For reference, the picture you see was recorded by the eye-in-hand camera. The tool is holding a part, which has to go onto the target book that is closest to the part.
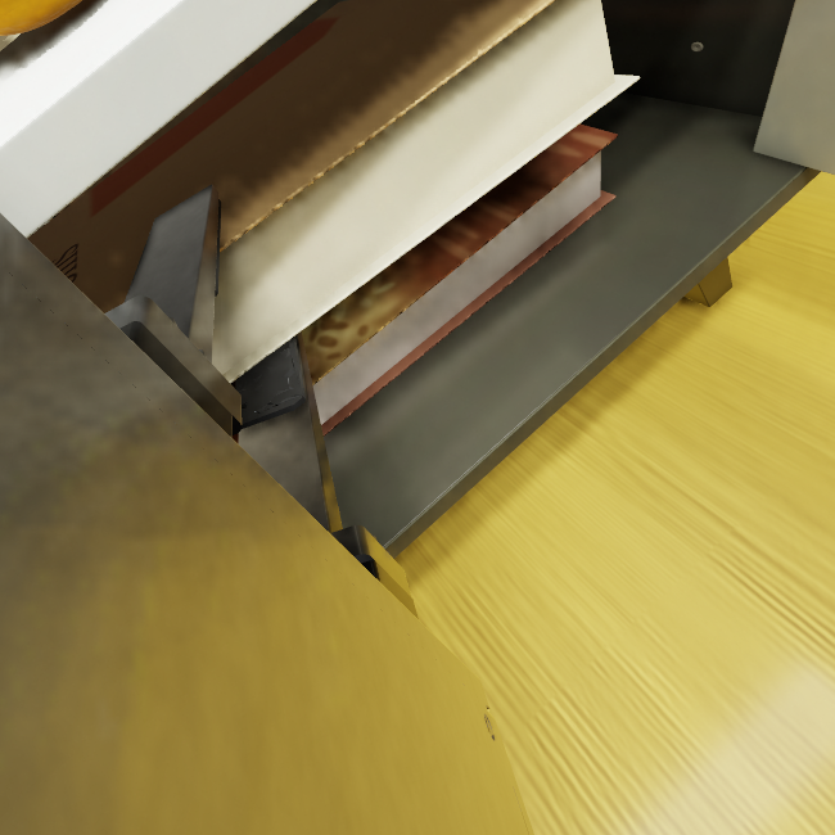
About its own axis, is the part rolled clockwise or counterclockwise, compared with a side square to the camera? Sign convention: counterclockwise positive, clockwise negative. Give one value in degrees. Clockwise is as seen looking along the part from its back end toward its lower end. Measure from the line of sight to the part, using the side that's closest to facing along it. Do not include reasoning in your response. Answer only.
3.9
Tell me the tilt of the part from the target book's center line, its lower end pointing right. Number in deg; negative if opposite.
1.0
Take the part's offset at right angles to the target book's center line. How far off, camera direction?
28 mm too close to the camera.
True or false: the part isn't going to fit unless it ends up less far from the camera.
False
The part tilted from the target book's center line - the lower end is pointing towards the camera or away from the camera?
Towards
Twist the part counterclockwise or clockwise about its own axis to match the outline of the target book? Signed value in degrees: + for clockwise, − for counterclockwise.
-3.0
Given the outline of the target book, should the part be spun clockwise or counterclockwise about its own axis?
Counterclockwise
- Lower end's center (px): [253, 224]
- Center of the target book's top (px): [287, 239]
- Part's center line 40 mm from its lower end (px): [205, 155]
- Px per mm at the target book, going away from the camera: 1.1
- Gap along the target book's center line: 43 mm
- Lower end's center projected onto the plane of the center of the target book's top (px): [290, 278]
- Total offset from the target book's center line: 30 mm
